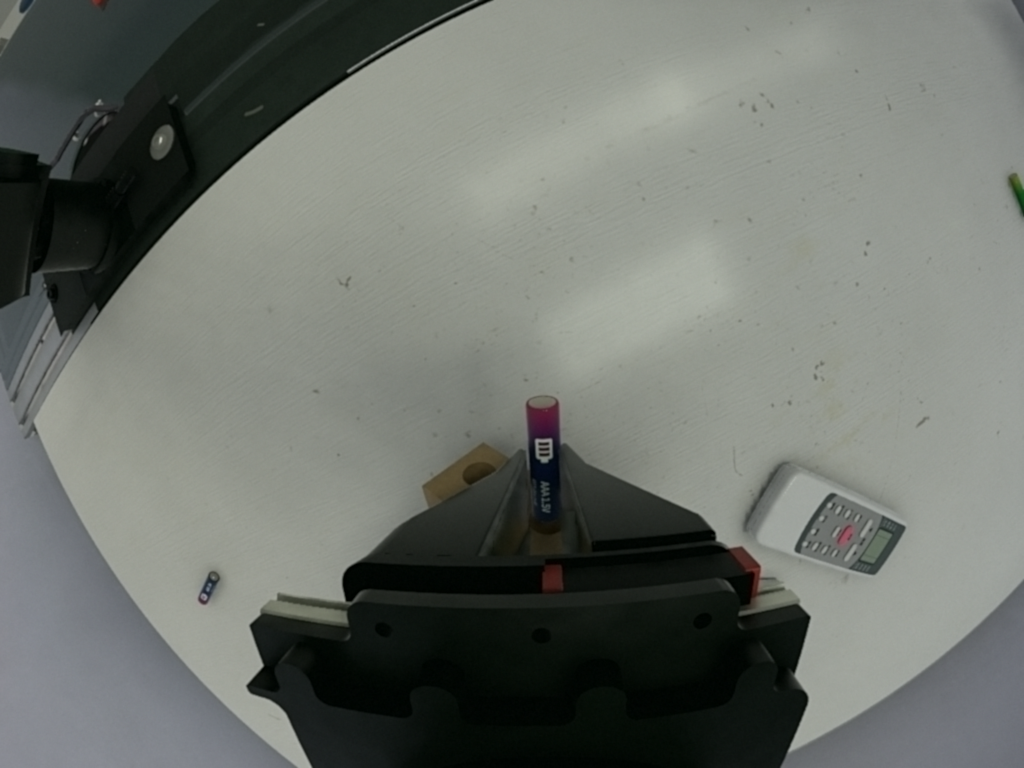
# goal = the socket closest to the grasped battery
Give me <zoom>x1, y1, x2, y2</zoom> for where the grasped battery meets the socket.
<zoom>440, 400, 610, 570</zoom>
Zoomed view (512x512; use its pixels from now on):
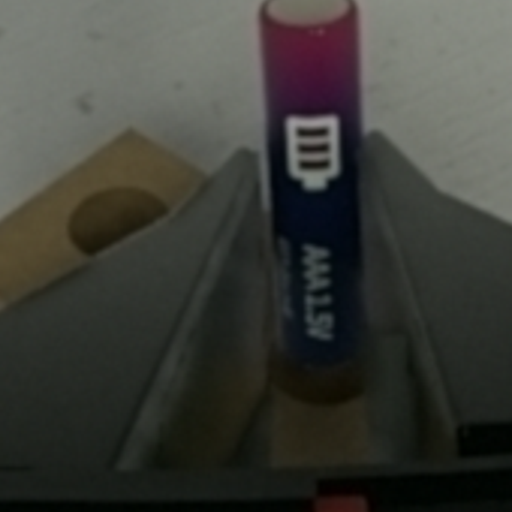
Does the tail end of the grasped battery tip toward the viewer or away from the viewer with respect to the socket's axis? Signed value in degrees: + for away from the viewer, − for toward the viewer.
10
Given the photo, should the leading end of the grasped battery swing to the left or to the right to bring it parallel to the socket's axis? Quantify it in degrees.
Left, 1 deg
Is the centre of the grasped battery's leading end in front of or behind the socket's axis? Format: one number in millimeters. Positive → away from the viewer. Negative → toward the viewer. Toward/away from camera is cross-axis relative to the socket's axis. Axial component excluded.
-1.7
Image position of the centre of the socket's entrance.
(325, 359)
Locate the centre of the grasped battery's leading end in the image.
(324, 349)
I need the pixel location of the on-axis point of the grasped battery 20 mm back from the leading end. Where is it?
(317, 209)
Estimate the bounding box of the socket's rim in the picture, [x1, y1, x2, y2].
[267, 315, 383, 405]
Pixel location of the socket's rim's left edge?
(266, 361)
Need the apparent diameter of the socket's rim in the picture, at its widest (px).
116 px
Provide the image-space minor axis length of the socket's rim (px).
90 px
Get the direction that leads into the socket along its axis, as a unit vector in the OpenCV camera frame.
[0.07, 0.82, 0.56]
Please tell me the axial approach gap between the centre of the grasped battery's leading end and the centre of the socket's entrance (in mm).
4.1 mm
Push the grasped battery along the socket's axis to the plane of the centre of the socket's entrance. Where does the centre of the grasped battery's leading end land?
(324, 371)
